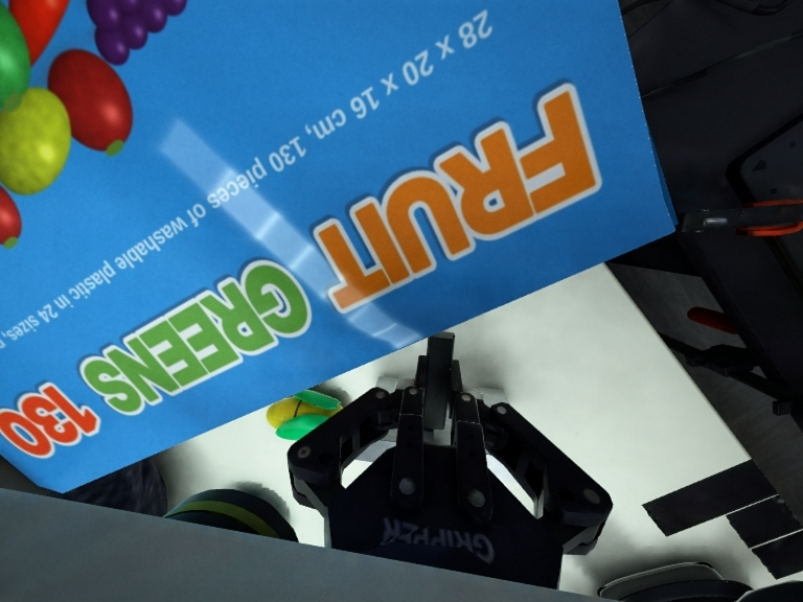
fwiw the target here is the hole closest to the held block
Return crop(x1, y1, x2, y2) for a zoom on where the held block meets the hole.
crop(340, 340, 530, 530)
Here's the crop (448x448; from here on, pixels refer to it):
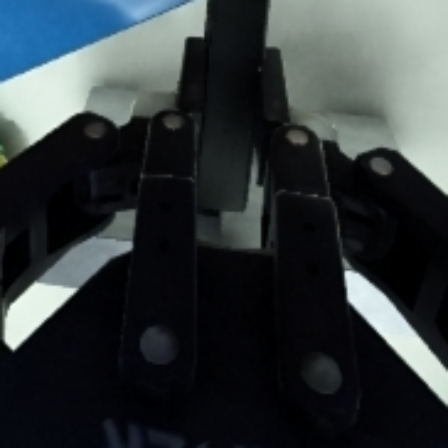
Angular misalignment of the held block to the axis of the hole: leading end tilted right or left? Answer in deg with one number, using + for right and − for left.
0
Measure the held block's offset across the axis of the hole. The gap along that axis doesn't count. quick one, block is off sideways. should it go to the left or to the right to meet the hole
to the left
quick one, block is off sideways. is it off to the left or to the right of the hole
to the right
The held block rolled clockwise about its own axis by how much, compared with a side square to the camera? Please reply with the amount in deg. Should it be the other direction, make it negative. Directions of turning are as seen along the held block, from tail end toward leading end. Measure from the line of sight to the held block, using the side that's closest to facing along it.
-2
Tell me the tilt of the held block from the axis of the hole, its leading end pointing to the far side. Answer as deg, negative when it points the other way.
-3
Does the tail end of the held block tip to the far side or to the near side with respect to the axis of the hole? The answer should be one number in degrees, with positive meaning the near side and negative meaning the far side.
-3
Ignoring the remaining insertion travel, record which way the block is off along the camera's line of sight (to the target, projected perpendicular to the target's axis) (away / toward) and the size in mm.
Toward, 2.8 mm
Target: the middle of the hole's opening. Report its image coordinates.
(189, 209)
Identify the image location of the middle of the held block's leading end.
(217, 192)
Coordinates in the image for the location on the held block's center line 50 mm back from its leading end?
(233, 44)
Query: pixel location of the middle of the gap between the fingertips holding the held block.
(229, 66)
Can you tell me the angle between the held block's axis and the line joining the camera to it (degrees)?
55°
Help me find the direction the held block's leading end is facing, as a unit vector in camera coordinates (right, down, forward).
[-0.07, 0.98, 0.19]
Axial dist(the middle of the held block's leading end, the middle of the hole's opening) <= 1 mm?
no
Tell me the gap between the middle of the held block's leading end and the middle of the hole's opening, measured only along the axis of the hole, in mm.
10.0 mm
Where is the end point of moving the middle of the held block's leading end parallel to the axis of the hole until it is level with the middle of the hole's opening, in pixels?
(215, 219)
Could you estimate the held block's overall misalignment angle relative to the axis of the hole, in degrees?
3°
